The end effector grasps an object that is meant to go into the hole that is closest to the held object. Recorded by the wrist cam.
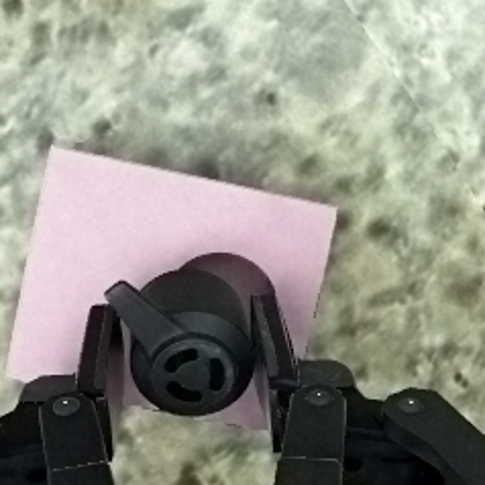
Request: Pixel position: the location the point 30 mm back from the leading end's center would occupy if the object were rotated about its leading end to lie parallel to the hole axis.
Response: (192, 342)

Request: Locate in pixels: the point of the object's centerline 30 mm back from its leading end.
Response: (195, 373)

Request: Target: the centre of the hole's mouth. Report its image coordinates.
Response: (220, 308)

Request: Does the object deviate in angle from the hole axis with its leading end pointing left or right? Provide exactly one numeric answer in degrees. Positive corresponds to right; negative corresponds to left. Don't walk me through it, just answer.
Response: -2

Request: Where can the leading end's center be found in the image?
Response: (187, 320)

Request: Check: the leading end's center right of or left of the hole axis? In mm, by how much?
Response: Left, 9.4 mm

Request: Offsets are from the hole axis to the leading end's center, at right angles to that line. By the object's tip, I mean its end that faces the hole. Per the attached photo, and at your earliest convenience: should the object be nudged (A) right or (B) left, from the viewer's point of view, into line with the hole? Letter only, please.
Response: A

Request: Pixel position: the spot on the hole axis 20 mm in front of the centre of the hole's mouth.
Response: (226, 320)

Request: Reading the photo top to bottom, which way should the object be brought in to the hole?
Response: Toward the top

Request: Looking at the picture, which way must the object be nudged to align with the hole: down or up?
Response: Up

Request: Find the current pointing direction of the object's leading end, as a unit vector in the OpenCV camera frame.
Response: [-0.08, -0.25, 0.97]

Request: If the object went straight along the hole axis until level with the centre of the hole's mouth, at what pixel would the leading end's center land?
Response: (186, 316)

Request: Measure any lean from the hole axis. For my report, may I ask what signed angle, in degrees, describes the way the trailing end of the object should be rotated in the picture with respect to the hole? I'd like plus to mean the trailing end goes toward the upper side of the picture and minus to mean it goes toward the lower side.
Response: +15°

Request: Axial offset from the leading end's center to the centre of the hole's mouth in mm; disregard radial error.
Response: Unclear when looking along the axis: probably 0 to 23 mm. A side view would settle it.
